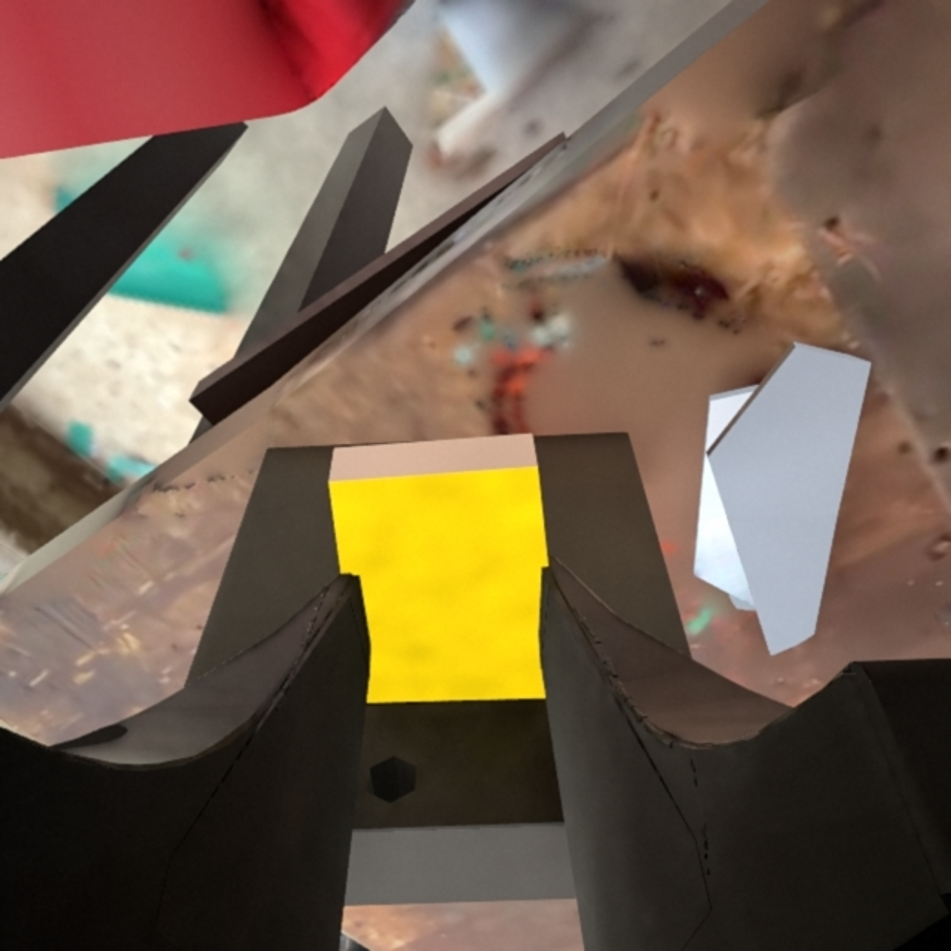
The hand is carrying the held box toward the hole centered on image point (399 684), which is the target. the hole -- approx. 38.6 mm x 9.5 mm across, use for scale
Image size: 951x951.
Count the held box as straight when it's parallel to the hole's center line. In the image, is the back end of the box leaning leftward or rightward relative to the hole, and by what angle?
Rightward, 3°
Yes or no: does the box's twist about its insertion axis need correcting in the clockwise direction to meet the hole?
Yes
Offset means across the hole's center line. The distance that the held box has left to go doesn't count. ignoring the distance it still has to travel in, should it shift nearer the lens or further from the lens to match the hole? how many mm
further from the lens, 3.2 mm
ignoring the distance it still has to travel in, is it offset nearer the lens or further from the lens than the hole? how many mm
nearer the lens, 3.2 mm
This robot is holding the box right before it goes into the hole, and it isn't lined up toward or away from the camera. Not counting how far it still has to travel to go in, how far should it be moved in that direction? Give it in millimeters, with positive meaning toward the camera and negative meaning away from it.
-3.2 mm
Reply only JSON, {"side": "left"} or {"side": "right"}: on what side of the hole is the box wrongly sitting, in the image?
{"side": "right"}
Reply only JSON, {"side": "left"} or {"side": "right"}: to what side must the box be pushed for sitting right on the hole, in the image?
{"side": "left"}
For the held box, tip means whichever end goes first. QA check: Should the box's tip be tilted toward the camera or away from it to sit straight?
The tip should be tilted 2° toward the camera.
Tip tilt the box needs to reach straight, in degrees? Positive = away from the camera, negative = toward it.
-2°
